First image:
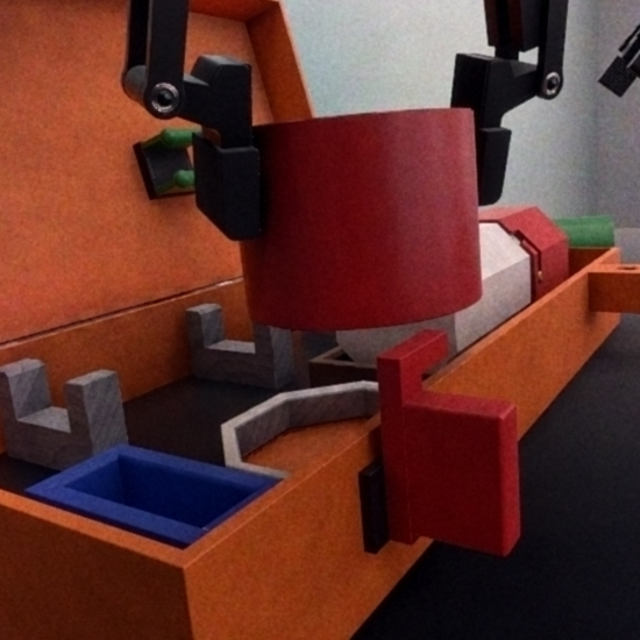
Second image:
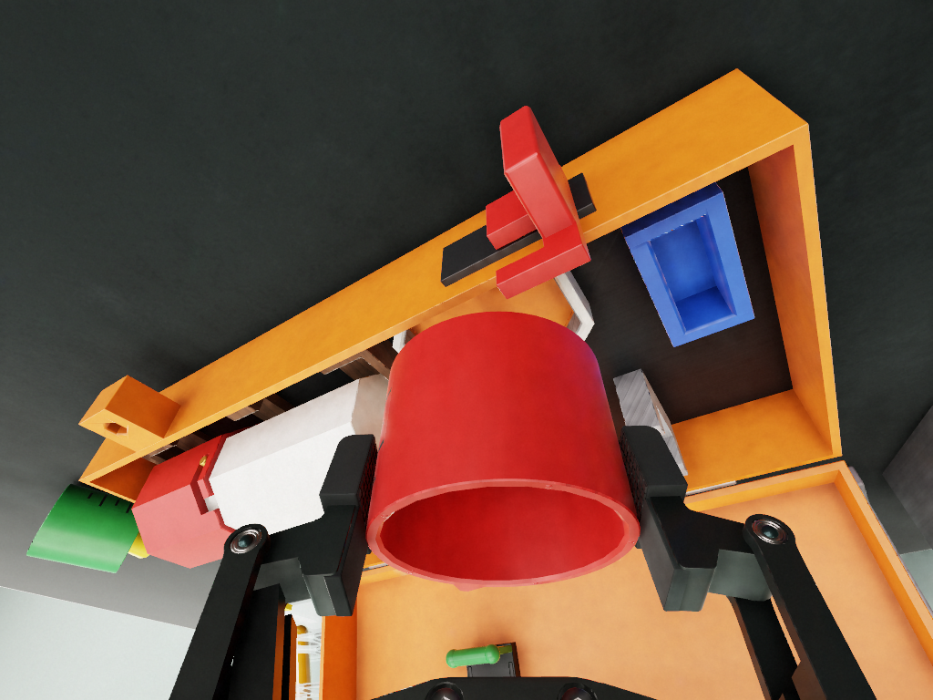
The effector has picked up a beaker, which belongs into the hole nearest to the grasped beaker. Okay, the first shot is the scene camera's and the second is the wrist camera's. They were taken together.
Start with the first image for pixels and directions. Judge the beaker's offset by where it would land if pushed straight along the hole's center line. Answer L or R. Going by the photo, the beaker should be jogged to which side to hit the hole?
L
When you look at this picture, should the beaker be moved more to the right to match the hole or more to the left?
left
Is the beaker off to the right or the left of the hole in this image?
The right
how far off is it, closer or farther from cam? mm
closer, 15 mm
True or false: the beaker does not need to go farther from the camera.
False
